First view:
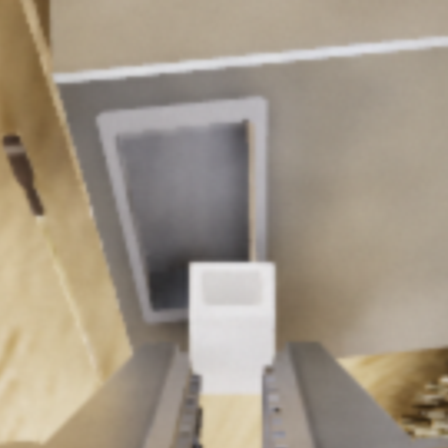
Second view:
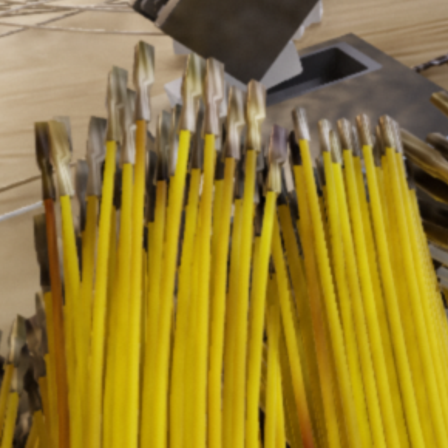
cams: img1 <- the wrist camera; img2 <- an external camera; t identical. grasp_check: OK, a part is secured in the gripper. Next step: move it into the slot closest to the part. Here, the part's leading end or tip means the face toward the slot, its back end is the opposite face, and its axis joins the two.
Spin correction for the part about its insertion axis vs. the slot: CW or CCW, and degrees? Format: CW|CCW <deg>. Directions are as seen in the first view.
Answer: CCW 2

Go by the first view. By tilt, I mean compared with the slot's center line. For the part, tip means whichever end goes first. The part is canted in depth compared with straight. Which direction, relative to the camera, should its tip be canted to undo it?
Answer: Away from the camera

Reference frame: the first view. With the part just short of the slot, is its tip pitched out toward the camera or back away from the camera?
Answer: Out toward the camera

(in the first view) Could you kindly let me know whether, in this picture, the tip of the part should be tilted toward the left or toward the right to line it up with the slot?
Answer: The tip should be tilted toward the left.

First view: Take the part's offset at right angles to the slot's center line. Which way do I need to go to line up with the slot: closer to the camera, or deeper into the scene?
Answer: Closer to the camera.

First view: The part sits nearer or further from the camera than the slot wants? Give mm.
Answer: Further, 13.7 mm.

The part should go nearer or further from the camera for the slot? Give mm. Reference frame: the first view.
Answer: Nearer, 13.7 mm.

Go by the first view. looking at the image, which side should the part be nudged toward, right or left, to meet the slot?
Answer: left

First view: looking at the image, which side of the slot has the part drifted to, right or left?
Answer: right
